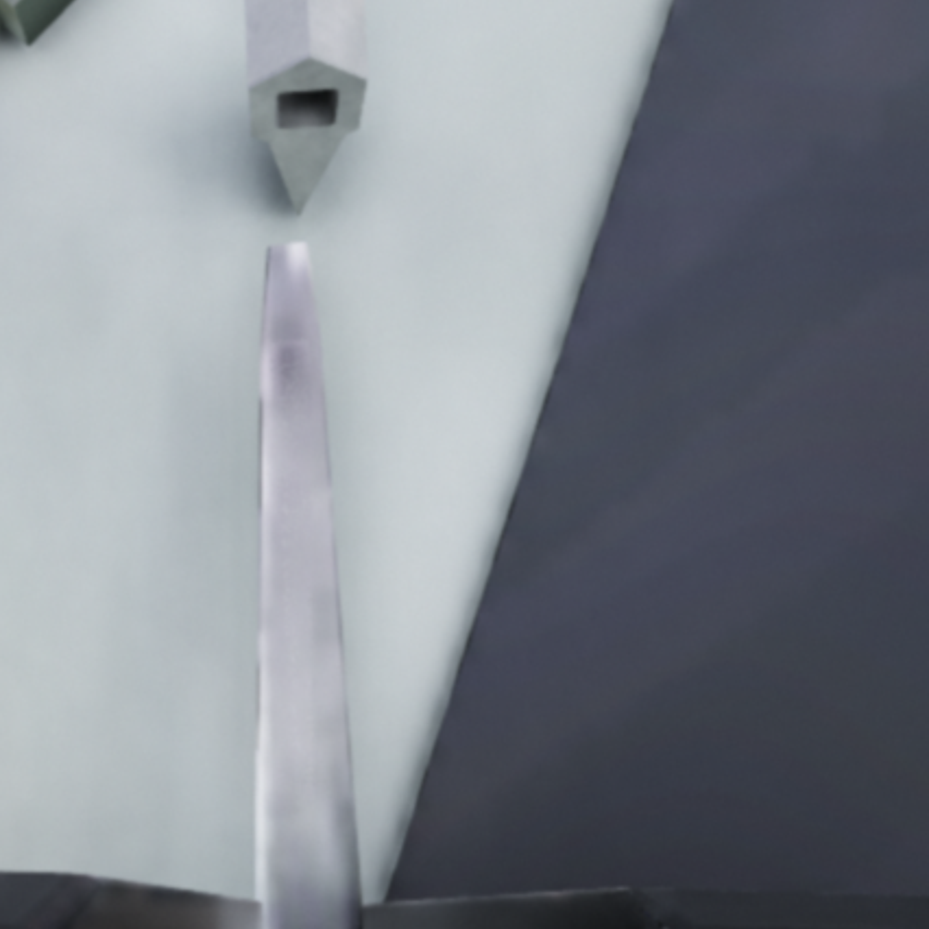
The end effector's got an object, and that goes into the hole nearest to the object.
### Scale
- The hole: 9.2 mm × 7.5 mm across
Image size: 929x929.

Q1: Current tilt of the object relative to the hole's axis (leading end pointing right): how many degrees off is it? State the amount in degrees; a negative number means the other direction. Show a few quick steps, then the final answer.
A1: Leading end at [287, 253]
50 mm back along its center line: [298, 584]
If it were straight, that would be at [301, 589]
The difference has a component of 1.7 px left
At about 7.34 px/mm, that's 1.7 / 7.34 = 0.2 mm
Its tail end leans asin(0.2 / 50) = 0° that way
So: 0
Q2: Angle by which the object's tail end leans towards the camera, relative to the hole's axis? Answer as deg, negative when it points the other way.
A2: +5
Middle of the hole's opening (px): [306, 109]
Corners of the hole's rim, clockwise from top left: [275, 93], [339, 88], [334, 125], [275, 129]
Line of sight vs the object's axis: 55°
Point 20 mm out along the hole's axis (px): [311, 233]
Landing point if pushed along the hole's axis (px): [282, 112]
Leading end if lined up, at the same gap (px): [312, 251]
